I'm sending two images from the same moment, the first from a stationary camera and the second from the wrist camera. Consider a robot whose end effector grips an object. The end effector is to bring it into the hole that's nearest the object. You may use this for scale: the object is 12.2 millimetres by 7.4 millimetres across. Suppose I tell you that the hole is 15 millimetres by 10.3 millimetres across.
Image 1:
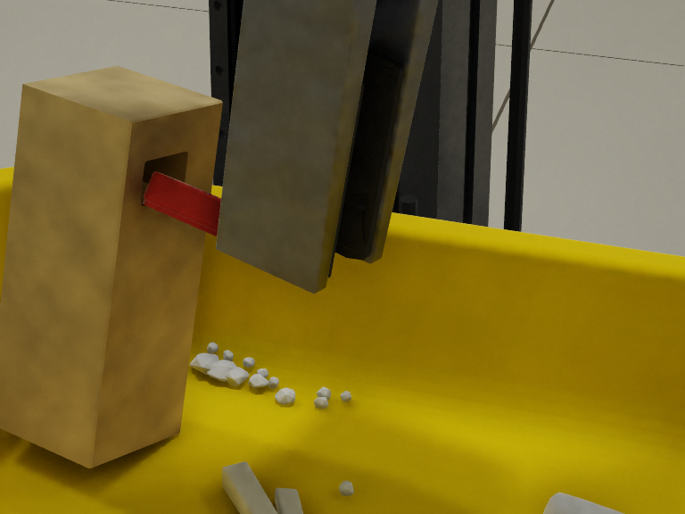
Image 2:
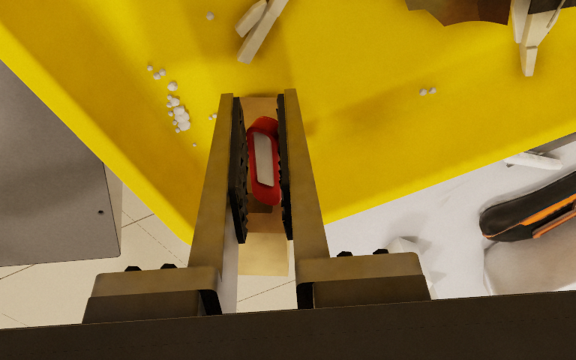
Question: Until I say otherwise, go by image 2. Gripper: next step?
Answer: Tilt the object's tail end 3° nearer to the camera, pivoting on its leading end. Twist it 22° anticlockwise, as seen from its tail end. Move the object 6 mm to the left. Then slide it straight in.
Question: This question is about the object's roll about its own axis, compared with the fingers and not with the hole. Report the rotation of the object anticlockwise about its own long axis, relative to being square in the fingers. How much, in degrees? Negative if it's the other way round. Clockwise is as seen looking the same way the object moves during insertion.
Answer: -27
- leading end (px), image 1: [153, 188]
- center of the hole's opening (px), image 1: [164, 178]
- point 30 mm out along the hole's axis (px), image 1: [274, 218]
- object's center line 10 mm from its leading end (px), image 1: [189, 204]
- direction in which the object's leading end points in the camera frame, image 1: [-0.81, -0.35, 0.48]
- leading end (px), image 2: [270, 198]
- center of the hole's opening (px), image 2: [254, 202]
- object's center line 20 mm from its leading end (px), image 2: [267, 161]
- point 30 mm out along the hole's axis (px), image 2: [248, 149]
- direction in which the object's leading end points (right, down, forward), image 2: [0.03, 0.70, 0.71]
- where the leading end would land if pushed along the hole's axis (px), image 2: [270, 202]
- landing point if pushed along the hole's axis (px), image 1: [145, 185]
